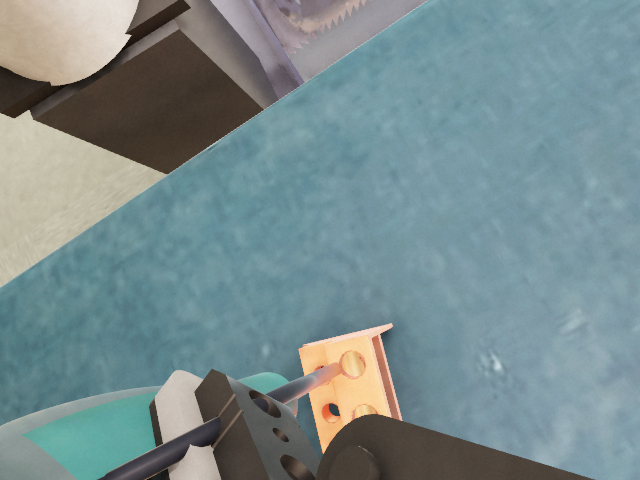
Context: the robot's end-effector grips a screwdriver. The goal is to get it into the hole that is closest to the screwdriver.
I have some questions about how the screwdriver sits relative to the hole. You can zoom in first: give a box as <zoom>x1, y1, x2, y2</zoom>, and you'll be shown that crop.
<zoom>290, 310, 390, 410</zoom>
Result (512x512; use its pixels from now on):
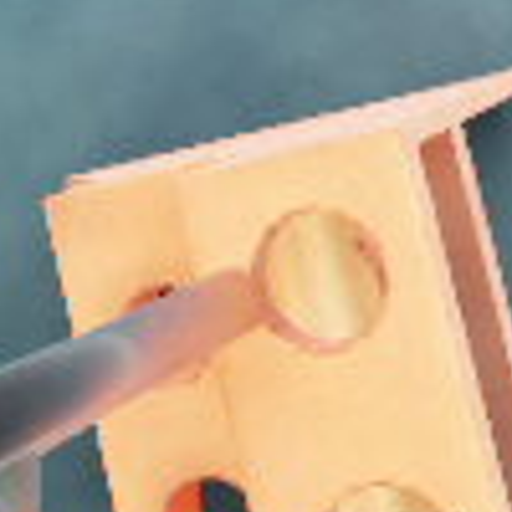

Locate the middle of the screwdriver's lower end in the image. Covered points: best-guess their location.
[256, 290]

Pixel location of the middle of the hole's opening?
[317, 281]

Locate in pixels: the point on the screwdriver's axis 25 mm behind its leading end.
[187, 325]

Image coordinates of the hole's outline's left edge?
[250, 279]

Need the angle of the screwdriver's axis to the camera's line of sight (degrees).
14

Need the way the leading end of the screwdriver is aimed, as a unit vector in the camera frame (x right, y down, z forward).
[0.26, 0.11, 0.96]

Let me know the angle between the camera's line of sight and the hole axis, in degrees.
13

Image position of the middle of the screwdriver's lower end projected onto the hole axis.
[300, 292]

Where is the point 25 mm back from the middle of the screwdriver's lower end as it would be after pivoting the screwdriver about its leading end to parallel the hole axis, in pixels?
[193, 330]

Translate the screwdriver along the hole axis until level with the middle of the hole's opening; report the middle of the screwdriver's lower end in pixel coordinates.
[275, 278]

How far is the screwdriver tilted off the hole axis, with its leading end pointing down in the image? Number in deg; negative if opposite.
+1
